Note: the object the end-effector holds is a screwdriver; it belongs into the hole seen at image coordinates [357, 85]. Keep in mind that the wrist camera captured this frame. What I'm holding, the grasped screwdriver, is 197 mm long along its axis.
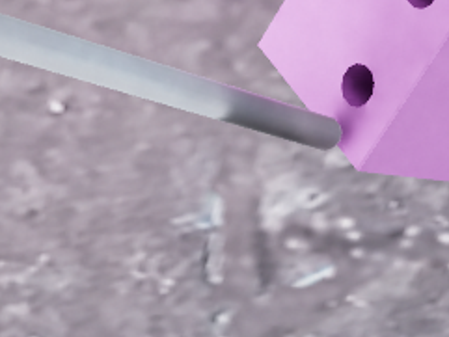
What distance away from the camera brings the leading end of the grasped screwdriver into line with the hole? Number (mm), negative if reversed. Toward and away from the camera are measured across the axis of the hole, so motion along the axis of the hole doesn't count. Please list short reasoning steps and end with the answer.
Leading end at (333, 135), hole at (357, 85)
Gap along the axis ≈ 0.2 mm
Pushed straight in, it lands at (334, 136)
Its miss has a component of 16.7 px away from the camera
Scale that way ≈ 4.73 px/mm
Offset = 16.7 / 4.73 = 3.5 mm
Answer: -3.5

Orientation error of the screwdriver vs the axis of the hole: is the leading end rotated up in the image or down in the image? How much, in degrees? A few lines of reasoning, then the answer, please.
Leading end at (333, 135)
50 mm back along its center line: (74, 55)
If it were straight, that would be at (63, 102)
The difference has a component of 48.0 px up in the image
At about 7.26 px/mm, that's 48.0 / 7.26 = 6.6 mm
Its back end leans asin(6.6 / 50) = 8° that way, so its leading end points down in the image
Answer: 8 deg down

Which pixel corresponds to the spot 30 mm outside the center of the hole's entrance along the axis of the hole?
(201, 62)
